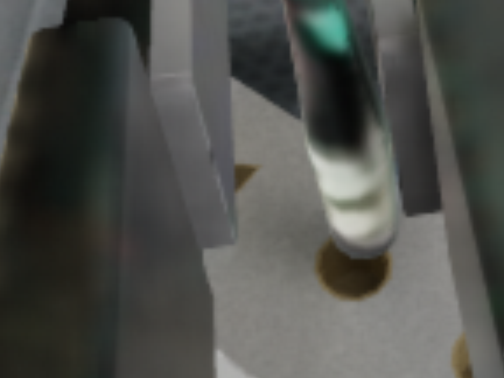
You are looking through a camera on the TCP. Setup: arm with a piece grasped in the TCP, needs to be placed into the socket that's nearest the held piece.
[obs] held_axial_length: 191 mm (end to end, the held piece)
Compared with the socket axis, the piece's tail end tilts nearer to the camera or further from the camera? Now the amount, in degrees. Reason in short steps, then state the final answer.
If it were straight, the piece would be seen about 27° from end-on
It's seen about 26° from end-on
Its tail end leans 27 - 26 = 1° nearer to the camera, so its leading end points further from the camera
Final answer: nearer, 1°

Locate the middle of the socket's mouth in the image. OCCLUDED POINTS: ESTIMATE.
x=353, y=265

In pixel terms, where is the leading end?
x=364, y=228

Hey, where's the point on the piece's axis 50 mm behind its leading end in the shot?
x=339, y=60

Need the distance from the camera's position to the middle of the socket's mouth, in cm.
23.5 cm

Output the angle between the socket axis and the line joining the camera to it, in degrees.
26°

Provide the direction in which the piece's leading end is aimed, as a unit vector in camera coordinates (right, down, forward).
[0.10, 0.50, 0.86]

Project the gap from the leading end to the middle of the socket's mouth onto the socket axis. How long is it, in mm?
18.8 mm

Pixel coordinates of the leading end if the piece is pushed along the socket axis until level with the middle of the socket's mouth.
x=369, y=278

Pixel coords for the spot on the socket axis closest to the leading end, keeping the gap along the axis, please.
x=347, y=214
